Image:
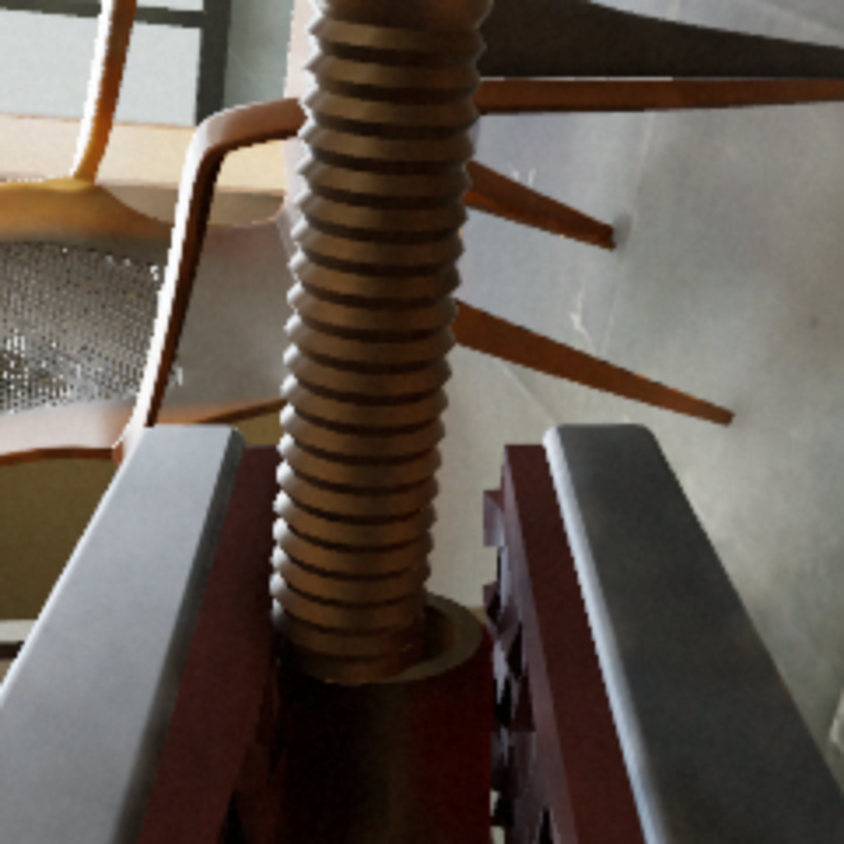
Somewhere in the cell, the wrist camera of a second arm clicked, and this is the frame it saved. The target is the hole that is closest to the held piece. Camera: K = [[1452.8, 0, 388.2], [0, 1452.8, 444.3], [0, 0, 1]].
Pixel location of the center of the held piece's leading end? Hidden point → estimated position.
(343, 657)
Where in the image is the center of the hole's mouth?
(383, 631)
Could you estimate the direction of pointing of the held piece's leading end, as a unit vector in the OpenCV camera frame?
[-0.08, 0.92, 0.38]
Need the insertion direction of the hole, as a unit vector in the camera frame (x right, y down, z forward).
[0.01, 0.93, 0.36]
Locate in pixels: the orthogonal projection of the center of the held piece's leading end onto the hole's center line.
(383, 607)
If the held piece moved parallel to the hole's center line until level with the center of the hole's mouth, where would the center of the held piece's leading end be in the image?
(344, 683)
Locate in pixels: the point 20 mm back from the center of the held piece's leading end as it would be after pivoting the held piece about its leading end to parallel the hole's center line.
(333, 169)
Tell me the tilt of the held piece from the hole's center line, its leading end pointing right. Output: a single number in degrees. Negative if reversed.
-5
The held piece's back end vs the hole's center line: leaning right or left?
right
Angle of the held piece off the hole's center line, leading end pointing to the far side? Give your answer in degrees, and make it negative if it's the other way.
2
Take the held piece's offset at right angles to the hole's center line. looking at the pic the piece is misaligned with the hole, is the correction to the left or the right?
to the right
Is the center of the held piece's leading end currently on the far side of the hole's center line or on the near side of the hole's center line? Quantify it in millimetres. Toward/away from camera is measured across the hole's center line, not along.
near side, 4.4 mm
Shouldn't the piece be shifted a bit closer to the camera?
No
